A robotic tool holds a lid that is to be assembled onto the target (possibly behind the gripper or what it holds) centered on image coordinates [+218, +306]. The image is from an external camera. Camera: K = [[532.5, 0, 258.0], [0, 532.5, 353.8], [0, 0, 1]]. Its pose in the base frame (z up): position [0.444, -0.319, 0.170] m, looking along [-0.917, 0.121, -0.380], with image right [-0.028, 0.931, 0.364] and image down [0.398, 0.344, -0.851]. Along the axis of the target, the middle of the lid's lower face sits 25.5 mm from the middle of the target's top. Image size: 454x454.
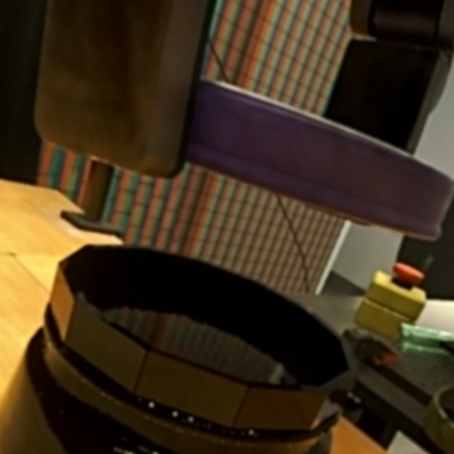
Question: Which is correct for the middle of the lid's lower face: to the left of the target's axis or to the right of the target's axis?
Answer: Left
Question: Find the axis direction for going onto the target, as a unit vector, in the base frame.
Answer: [0.00, 0.00, -1.00]
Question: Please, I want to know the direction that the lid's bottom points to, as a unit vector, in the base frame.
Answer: [0.05, 0.06, -1.00]
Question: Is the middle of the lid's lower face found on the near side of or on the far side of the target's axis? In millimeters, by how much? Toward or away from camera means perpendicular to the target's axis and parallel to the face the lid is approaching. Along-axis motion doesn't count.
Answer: Far side, 2 mm
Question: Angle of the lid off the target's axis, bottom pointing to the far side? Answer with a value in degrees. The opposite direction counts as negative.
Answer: -3
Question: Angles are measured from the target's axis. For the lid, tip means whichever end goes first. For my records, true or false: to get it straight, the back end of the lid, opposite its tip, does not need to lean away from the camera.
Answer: True
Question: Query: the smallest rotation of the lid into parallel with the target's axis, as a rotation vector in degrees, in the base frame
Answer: [-3, 3, 0]
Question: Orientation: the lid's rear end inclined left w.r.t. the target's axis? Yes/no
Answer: Yes
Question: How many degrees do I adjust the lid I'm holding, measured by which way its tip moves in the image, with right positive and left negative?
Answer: -3°
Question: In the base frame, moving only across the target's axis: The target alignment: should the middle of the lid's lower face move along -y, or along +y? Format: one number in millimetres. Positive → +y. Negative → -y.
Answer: +1
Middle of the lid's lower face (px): [259, 175]
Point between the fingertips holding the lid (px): [243, 226]
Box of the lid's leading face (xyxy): [67, 112, 437, 240]
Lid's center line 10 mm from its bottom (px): [277, 118]
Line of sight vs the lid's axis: 87°
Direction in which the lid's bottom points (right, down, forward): [-0.31, 0.89, 0.34]
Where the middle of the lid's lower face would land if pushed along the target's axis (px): [213, 300]
